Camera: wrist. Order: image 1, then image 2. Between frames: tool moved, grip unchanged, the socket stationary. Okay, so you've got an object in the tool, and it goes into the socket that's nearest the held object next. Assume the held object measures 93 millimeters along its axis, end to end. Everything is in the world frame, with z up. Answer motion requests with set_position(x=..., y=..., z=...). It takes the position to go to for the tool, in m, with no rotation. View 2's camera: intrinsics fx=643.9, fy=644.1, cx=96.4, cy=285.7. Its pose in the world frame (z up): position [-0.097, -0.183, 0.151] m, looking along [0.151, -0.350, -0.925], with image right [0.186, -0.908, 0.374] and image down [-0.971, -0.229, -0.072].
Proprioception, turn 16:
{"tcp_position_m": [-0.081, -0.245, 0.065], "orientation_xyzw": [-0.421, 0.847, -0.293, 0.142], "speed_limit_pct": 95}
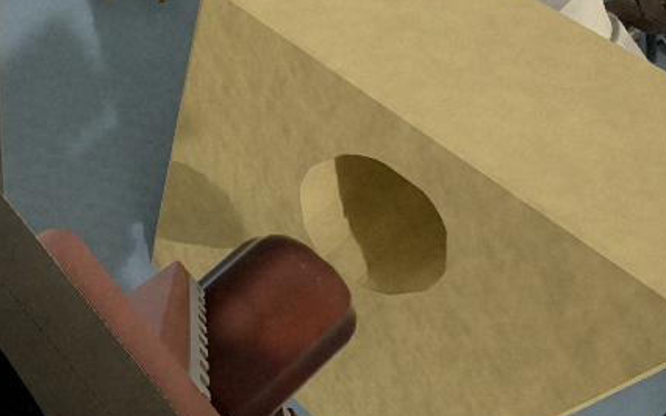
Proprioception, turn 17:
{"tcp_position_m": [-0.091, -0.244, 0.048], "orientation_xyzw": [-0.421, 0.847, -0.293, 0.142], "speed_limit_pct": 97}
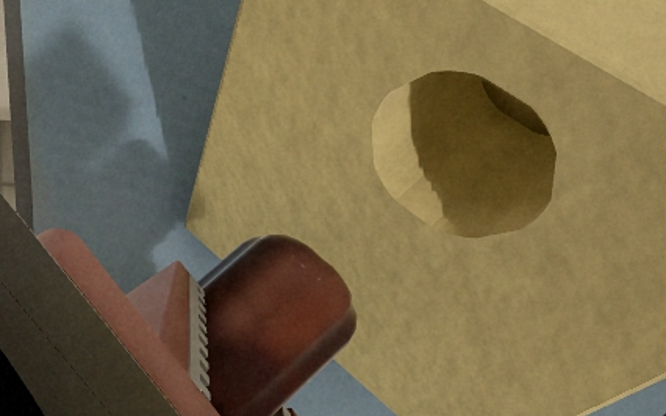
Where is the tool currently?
[-0.091, -0.244, 0.048]
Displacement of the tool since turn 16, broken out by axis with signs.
[-0.010, 0.001, -0.017]
